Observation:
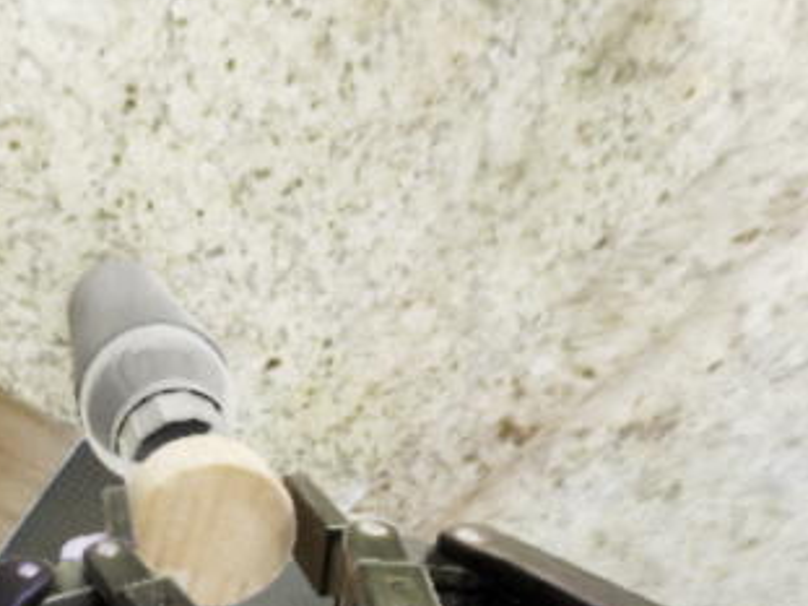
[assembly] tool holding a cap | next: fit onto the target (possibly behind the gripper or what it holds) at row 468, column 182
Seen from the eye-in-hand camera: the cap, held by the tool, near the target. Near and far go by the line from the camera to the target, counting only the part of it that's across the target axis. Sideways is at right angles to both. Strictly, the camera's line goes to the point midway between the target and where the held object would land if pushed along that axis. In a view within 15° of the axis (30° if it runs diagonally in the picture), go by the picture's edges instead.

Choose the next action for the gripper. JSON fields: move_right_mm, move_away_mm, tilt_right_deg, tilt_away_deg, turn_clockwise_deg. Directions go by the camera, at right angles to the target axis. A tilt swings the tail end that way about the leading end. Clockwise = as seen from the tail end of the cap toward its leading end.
{"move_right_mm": 0.3, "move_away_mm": -0.5, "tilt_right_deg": -1, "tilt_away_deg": 9, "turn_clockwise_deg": 0}

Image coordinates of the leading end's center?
(198, 507)

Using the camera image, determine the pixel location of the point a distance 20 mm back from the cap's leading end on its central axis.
(211, 535)

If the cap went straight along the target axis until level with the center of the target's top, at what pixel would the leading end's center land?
(182, 469)
